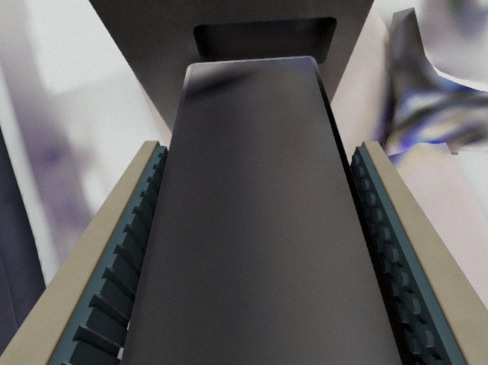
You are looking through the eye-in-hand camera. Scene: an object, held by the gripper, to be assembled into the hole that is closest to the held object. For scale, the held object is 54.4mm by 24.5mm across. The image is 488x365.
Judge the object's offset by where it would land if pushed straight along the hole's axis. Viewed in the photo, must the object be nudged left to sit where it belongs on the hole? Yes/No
No

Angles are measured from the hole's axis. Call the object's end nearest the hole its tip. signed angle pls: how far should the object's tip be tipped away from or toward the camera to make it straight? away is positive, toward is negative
-4°

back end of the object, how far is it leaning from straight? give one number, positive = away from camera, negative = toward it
-4°

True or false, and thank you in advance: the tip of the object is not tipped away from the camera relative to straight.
False

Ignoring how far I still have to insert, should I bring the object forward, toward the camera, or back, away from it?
I should bring it forward.

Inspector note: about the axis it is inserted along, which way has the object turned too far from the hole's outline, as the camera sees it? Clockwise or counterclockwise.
counterclockwise

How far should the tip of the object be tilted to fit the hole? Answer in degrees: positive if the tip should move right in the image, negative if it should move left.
-2°

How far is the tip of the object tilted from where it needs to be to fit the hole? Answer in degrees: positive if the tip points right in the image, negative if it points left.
+2°

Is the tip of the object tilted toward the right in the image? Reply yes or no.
yes
